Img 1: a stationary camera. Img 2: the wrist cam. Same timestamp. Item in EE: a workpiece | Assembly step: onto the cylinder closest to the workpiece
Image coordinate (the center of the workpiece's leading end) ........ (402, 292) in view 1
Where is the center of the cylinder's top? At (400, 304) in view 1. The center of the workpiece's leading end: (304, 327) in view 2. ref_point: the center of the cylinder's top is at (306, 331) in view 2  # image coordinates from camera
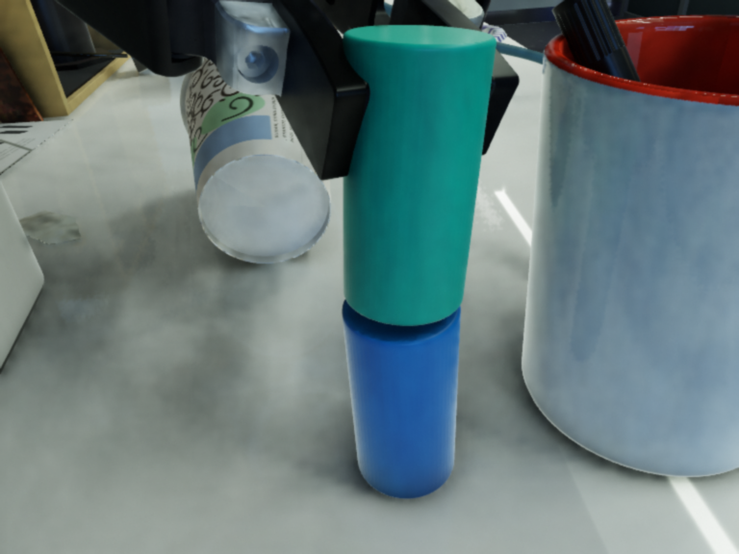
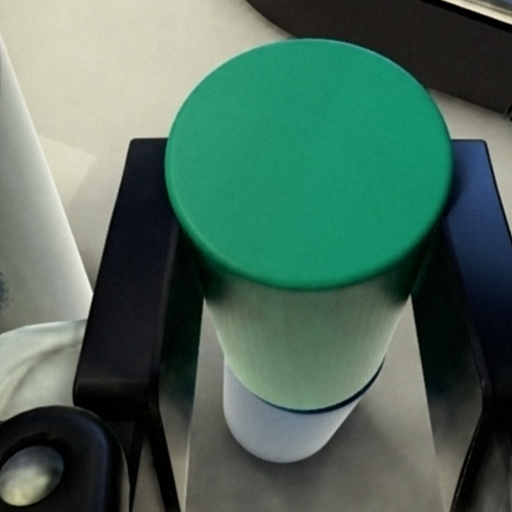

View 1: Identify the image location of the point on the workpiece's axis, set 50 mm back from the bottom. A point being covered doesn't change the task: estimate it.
(415, 81)
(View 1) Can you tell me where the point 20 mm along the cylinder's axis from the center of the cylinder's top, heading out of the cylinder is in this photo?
(398, 234)
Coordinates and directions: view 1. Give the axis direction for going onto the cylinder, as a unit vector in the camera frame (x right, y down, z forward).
[0.05, 0.83, 0.56]
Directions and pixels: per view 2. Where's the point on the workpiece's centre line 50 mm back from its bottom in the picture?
(307, 194)
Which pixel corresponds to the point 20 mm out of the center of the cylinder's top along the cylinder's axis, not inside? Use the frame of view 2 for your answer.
(320, 291)
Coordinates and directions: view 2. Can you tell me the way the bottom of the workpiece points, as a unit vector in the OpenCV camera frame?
[0.03, 0.37, 0.93]
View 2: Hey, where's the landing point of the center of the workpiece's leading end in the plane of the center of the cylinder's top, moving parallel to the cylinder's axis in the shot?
(302, 332)
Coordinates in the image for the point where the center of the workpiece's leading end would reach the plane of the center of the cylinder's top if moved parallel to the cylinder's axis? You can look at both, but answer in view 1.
(403, 302)
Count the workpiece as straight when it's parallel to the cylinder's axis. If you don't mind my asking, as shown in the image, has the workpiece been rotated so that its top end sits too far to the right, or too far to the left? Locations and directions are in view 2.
Its top end sits 5° too far to the left.
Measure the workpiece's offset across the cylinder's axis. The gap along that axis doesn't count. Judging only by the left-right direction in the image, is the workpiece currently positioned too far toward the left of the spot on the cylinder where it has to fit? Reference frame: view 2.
Yes
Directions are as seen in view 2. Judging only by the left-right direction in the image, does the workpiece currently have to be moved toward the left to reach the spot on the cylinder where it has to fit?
No
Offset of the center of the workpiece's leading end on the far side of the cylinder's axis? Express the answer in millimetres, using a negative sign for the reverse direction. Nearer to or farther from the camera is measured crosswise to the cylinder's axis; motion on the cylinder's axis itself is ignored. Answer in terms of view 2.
-0.5
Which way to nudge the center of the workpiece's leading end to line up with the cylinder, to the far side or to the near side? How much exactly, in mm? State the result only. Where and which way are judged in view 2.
far side, 0.5 mm
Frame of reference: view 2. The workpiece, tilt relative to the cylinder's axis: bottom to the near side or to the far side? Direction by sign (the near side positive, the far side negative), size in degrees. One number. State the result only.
-2
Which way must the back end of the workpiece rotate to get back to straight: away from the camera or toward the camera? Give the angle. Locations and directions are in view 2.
Away from the camera, 2°
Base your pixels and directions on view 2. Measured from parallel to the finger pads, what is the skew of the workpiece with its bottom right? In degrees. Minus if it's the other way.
1
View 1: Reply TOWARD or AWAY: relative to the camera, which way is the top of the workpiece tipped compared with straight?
AWAY
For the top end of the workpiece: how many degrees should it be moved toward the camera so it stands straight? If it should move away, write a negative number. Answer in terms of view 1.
+3°
